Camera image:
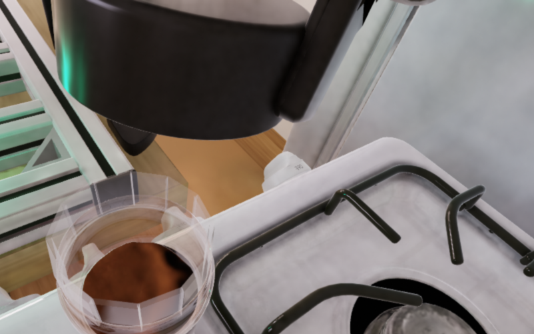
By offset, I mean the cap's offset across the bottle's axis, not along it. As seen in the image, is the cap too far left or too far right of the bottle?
Too far right

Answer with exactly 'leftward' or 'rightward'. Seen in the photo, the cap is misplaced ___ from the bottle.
rightward

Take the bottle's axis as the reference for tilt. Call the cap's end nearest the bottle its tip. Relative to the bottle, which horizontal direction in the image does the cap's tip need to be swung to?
Right

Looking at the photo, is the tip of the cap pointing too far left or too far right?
It's pointing too far left.

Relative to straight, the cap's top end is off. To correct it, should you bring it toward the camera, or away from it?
toward

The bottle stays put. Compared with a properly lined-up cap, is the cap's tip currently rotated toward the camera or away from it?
The tip is rotated 10° toward the camera.

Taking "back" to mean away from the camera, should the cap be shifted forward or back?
forward

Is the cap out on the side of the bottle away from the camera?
Yes
